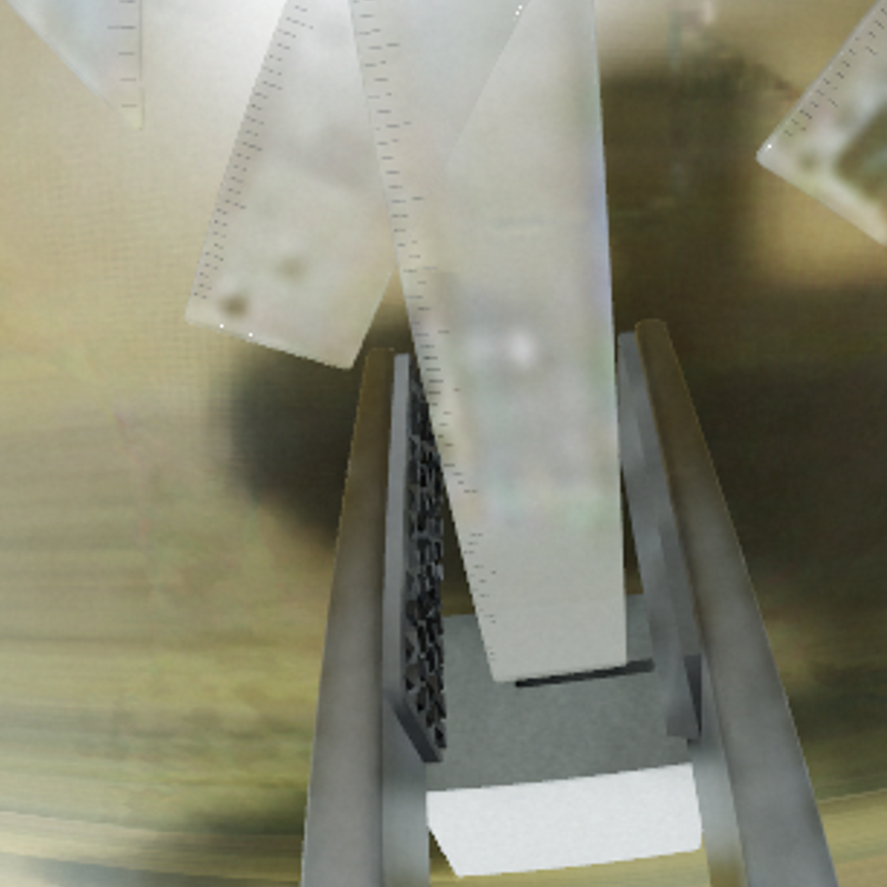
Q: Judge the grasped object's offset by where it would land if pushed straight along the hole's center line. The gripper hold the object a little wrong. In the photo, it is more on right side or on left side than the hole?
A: Left side
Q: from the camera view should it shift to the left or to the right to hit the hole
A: to the right
